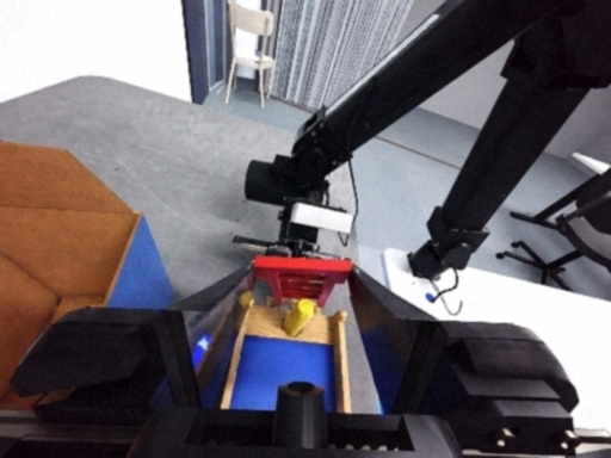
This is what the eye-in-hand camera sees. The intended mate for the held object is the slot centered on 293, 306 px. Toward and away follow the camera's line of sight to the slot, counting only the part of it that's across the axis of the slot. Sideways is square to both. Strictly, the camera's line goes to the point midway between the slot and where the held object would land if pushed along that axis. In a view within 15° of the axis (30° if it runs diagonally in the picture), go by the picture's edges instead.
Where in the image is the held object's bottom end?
(299, 304)
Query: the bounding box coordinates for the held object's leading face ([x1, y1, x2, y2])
[277, 300, 321, 307]
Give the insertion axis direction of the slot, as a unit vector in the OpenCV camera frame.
[-0.27, 0.64, 0.72]
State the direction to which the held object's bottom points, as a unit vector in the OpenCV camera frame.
[-0.04, 0.53, 0.85]
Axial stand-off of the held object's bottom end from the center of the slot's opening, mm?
Can't tell exactly from this far: roughly 10 to 36 mm. A closer look would help.
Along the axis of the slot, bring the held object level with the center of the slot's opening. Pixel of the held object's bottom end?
(293, 313)
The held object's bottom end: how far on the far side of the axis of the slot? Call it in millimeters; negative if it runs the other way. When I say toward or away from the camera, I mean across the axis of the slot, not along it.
-7.1
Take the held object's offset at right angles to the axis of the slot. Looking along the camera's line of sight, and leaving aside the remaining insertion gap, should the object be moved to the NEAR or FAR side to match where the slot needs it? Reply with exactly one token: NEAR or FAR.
FAR
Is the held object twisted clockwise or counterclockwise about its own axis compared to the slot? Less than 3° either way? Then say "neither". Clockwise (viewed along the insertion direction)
neither
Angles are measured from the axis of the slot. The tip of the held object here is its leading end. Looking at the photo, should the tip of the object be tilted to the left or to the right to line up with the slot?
To the left.
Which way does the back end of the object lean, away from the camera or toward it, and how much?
Toward the camera, 15 degrees.
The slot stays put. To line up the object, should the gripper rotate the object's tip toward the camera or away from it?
Rotate the tip 15° toward the camera.
